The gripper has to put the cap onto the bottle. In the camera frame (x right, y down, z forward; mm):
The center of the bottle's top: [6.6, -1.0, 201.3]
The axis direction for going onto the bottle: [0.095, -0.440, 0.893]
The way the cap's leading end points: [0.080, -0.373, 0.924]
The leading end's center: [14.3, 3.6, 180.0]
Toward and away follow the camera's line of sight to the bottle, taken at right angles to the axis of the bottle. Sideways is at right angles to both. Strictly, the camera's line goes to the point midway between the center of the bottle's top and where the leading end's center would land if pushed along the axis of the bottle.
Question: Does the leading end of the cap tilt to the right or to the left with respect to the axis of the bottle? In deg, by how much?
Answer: Left, 0.6 deg
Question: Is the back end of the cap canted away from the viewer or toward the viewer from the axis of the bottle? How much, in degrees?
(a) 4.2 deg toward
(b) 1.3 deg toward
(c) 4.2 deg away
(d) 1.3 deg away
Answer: a
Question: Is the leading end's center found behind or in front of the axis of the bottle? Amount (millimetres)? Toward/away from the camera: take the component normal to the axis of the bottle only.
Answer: In front, 5.9 mm
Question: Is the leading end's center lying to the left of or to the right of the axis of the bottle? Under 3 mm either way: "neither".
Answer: Right
